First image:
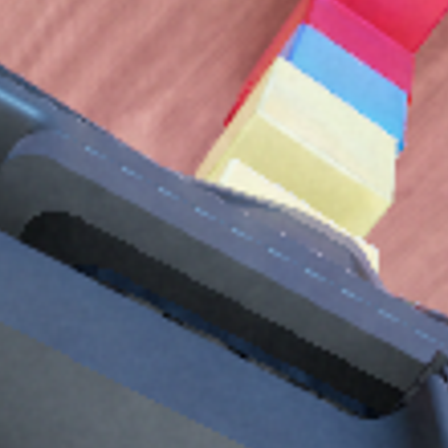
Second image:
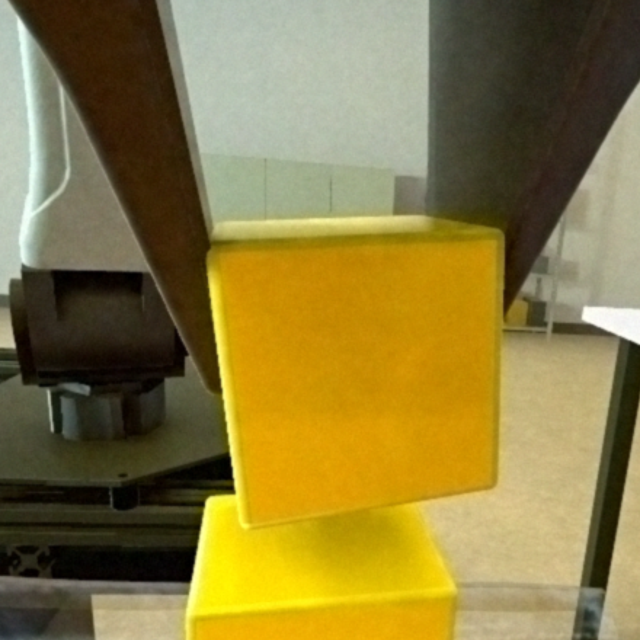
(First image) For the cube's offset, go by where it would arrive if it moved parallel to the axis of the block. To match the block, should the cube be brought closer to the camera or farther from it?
Closer

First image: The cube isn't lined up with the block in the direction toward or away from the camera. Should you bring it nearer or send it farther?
Nearer

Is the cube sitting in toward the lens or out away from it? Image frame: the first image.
out

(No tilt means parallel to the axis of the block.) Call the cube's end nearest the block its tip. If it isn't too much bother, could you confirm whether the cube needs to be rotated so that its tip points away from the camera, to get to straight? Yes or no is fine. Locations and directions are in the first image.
No

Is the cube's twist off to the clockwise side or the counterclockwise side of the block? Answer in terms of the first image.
counterclockwise

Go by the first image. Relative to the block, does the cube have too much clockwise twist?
No.
